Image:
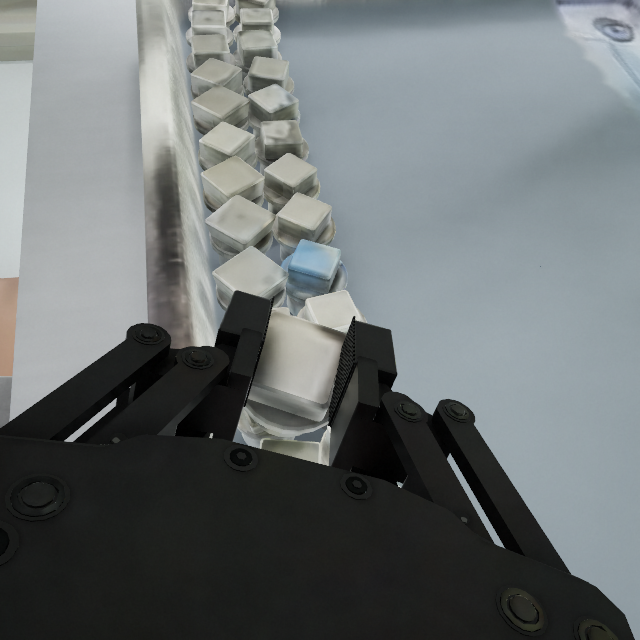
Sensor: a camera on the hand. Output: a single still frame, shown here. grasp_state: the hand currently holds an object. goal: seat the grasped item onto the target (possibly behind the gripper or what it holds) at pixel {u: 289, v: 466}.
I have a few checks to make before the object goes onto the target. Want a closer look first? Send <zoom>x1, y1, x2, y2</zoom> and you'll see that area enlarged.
<zoom>100, 240, 410, 550</zoom>
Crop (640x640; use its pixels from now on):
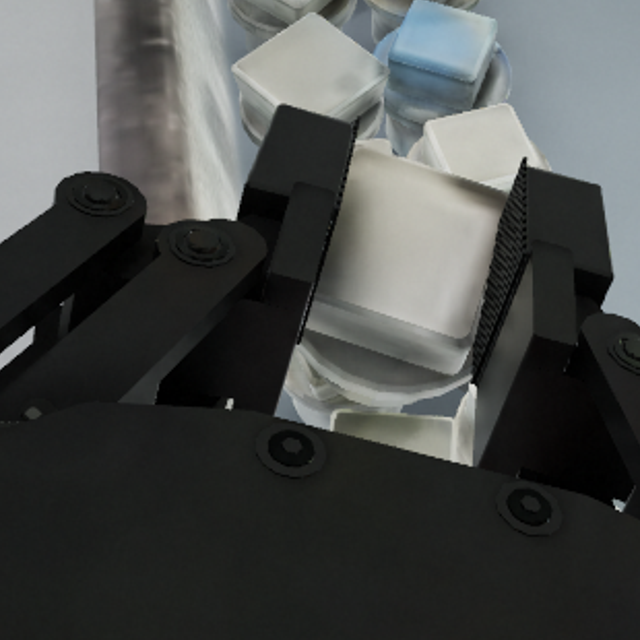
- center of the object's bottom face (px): (382, 334)
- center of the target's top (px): (391, 468)
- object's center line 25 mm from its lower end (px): (406, 253)
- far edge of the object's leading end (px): (390, 262)
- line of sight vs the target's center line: 24°
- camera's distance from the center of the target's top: 18.5 cm
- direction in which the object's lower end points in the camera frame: [-0.15, 0.47, 0.87]
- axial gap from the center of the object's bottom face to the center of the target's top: 29.3 mm
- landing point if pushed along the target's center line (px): (375, 436)
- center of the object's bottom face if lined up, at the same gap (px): (401, 368)
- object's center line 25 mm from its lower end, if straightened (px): (391, 219)

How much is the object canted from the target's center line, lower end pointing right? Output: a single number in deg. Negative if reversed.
-4

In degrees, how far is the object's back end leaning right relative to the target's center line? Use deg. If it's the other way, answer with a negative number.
4

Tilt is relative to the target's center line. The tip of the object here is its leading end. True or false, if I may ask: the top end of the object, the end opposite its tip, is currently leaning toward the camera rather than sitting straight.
True

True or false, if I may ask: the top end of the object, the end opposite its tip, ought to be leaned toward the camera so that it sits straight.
False

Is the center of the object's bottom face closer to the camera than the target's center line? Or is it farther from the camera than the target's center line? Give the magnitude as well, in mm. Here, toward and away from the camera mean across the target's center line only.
farther, 4.6 mm
